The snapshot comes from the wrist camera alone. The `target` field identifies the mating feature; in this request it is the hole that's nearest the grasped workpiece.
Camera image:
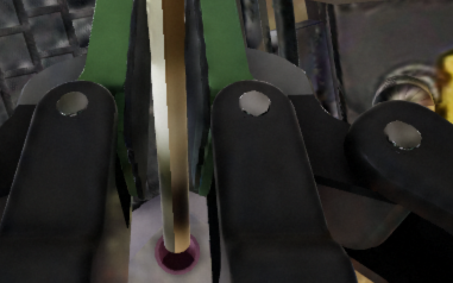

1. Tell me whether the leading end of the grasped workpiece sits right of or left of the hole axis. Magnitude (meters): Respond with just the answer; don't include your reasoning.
Right, 0.0002 m

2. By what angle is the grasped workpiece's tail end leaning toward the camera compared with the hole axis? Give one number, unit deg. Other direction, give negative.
-16.8

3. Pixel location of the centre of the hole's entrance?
[177, 251]

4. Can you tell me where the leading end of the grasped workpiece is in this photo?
[177, 241]

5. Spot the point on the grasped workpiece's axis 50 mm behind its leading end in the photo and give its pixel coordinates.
[171, 118]

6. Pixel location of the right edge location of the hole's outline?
[196, 249]

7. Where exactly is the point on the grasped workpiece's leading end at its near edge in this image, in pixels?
[178, 253]

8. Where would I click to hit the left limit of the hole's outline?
[158, 252]

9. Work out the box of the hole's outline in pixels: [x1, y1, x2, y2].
[158, 233, 196, 270]

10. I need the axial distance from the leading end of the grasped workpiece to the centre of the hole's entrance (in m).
0.0078 m

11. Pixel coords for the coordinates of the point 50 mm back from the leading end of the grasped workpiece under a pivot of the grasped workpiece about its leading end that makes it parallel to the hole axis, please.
[170, 158]

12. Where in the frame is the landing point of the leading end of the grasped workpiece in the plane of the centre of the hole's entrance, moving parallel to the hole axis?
[177, 251]
